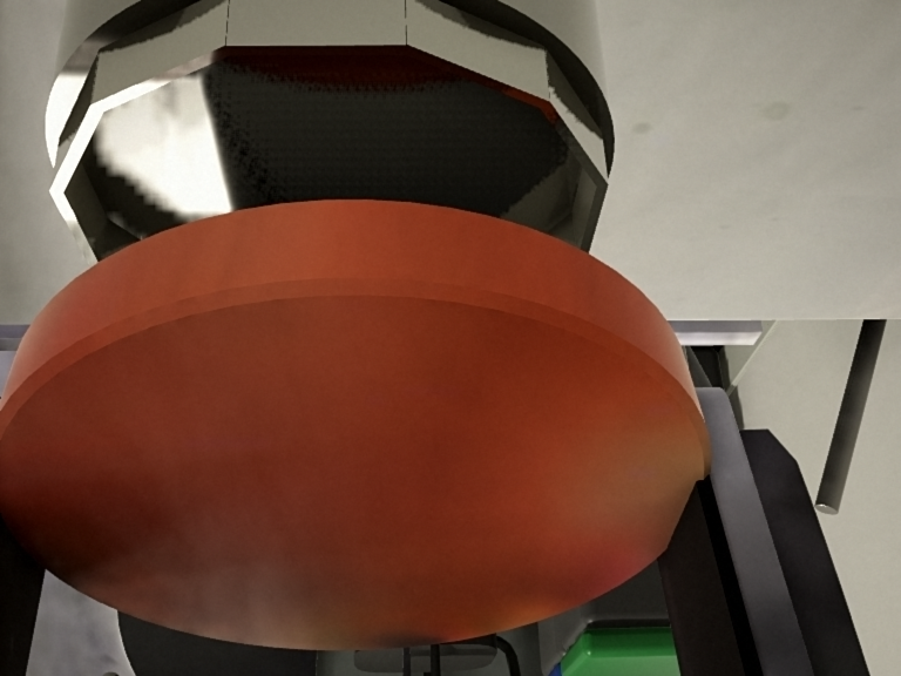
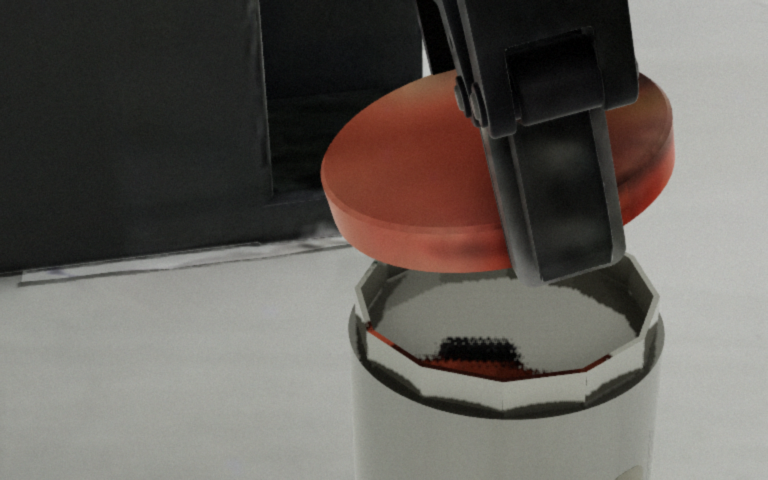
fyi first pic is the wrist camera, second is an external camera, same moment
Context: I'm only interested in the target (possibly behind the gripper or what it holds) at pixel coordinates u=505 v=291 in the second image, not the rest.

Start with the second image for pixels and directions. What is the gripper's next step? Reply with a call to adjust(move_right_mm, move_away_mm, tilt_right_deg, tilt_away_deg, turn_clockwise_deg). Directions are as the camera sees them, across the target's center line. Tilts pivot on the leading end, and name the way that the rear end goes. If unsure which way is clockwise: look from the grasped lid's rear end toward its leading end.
adjust(1.7, -2.5, 11, 2, 0)

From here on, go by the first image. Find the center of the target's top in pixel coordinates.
[337, 229]

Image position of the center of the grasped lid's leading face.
[358, 436]

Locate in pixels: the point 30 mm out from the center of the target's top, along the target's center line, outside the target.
[334, 448]

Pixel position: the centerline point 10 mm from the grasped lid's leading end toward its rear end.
[358, 513]

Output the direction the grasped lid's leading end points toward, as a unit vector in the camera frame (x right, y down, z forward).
[-0.05, -0.79, 0.62]

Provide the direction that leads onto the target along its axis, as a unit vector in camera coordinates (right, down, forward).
[-0.04, -0.89, 0.45]

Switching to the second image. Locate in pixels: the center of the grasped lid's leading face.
[500, 174]

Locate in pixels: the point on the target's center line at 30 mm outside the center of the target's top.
[508, 175]

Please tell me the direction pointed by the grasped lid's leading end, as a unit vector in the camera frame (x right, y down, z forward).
[0.22, 0.83, 0.51]

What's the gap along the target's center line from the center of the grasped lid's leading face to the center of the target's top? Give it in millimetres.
29.0 mm

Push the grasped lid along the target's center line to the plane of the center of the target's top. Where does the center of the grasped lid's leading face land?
[498, 285]

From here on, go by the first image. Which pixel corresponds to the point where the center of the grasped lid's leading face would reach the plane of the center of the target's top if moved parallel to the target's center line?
[359, 224]

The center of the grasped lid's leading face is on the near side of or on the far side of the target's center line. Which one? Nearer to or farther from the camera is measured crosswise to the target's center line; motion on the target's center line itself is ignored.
Near side

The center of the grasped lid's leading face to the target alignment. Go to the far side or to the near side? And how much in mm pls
Far side, 1.2 mm

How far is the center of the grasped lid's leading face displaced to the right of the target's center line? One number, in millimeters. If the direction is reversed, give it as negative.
2.8

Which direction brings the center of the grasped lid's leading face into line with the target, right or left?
Left
